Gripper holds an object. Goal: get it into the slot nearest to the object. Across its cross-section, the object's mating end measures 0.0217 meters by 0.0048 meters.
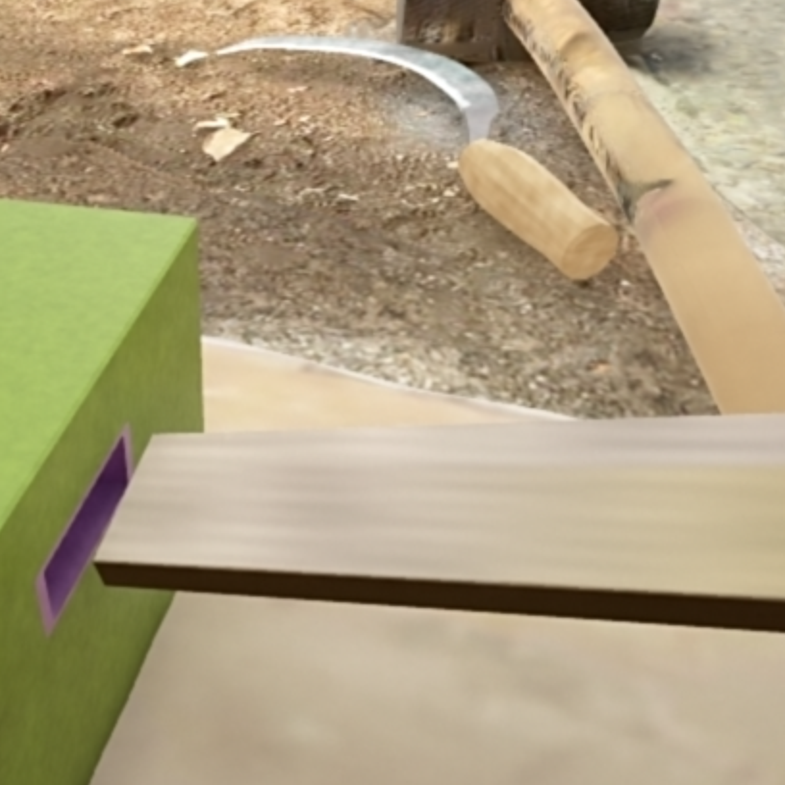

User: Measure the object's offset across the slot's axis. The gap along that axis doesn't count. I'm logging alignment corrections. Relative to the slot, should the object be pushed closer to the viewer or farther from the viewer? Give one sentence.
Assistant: It should be pushed farther from the viewer.
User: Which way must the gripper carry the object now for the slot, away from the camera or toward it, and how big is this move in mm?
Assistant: Away from the camera, 2.8 mm.
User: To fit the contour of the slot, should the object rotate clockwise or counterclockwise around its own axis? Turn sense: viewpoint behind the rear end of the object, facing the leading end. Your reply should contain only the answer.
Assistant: clockwise
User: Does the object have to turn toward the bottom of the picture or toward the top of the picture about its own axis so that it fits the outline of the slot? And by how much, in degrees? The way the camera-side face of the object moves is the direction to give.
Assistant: up, 5°
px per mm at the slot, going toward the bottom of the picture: 8.1
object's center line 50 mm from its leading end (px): [591, 514]
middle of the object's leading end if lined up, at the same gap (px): [131, 532]
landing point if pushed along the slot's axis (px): [86, 499]
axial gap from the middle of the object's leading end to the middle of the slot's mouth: 5.5 mm
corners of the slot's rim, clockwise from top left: [123, 434], [128, 484], [53, 622], [43, 572]
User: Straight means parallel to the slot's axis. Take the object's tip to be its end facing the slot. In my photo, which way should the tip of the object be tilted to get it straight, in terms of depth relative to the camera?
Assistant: Toward the camera
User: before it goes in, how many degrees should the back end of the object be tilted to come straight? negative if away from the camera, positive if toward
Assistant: -11°
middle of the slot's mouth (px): [89, 524]
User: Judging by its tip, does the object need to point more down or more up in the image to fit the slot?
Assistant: up
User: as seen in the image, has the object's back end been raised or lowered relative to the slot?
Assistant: it's been raised.
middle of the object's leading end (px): [129, 507]
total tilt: 14°
